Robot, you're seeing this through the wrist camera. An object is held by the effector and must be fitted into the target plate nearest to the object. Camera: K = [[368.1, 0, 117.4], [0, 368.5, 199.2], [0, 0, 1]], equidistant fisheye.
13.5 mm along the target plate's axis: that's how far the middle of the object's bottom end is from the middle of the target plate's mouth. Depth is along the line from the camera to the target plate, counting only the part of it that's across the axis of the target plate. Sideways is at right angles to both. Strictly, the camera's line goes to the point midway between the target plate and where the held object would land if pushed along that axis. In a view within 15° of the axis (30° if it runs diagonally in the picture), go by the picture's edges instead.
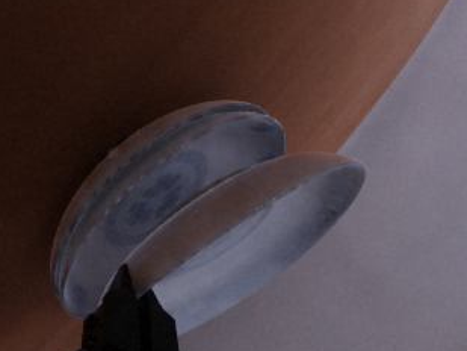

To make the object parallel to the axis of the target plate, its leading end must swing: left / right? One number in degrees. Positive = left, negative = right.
7.7
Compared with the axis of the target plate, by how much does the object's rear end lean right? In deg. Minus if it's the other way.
-7.7
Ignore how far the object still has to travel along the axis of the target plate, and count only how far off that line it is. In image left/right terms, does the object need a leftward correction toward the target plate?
Yes
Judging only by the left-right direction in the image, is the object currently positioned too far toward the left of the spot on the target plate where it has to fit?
No
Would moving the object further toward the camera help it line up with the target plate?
No
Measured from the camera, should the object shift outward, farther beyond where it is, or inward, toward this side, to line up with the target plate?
Outward
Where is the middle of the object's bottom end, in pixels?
(209, 229)
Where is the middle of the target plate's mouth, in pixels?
(187, 233)
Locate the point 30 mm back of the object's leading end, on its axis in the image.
(233, 265)
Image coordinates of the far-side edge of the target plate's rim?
(211, 257)
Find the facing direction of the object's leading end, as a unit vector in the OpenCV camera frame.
[-0.43, -0.75, 0.51]
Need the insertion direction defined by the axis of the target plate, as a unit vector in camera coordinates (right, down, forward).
[-0.54, -0.67, 0.51]
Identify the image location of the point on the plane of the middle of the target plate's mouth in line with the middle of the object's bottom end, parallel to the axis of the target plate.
(196, 215)
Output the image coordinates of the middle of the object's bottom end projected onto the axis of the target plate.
(198, 247)
